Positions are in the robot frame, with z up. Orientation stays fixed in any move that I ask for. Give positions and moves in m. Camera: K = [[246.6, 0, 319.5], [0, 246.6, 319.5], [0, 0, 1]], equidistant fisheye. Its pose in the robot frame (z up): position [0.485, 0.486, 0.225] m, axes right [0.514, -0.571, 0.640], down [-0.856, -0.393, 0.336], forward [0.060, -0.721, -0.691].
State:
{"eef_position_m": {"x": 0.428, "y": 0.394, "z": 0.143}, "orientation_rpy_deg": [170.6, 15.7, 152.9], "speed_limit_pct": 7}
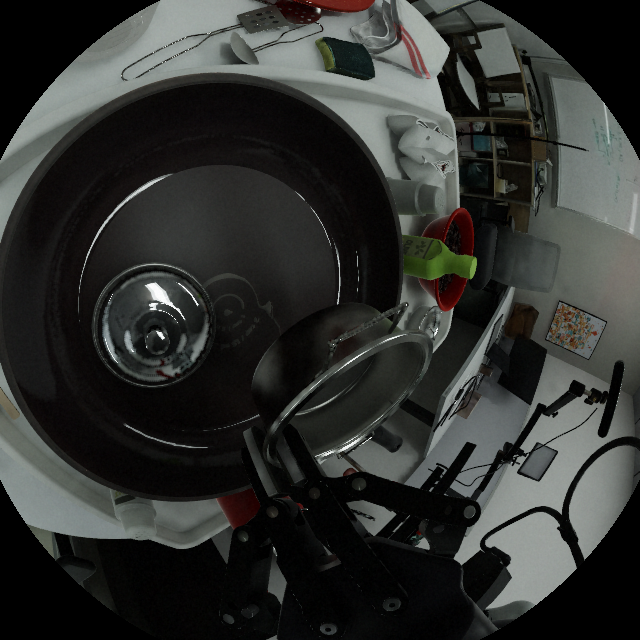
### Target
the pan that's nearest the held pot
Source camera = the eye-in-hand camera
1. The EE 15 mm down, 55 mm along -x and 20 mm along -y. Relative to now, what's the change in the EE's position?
{"x": -0.055, "y": -0.020, "z": -0.015}
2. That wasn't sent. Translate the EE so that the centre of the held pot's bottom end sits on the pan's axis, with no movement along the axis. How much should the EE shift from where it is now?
{"x": -0.009, "y": 0.021, "z": 0.000}
